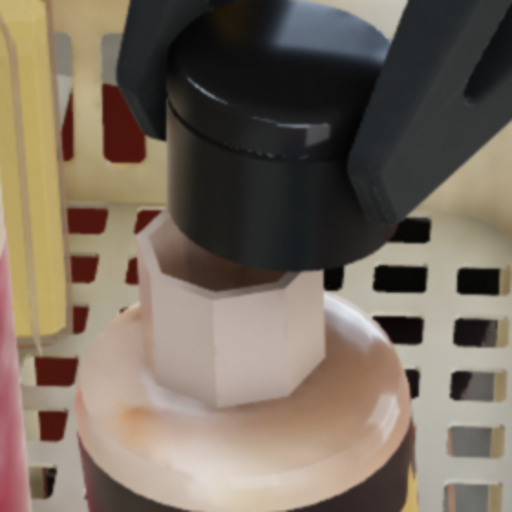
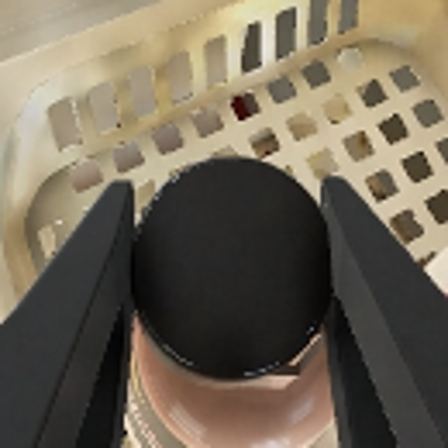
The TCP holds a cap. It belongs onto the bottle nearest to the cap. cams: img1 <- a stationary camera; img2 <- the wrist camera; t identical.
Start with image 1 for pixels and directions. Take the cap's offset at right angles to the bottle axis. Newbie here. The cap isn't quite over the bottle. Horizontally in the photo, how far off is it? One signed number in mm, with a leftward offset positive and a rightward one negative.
-6 mm

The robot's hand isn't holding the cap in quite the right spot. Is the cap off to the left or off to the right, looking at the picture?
It's off to the right.

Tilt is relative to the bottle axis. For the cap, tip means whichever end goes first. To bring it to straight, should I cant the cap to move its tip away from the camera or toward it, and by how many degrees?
Tip away from the camera, 2°

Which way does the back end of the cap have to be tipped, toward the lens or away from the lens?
Toward the lens

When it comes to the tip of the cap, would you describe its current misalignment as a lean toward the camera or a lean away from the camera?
Toward

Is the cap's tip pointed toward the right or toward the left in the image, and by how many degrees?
Toward the left, 6°

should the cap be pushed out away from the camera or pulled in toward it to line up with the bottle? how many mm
pushed out away from the camera, 5 mm

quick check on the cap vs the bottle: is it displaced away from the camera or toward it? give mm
toward the camera, 5 mm
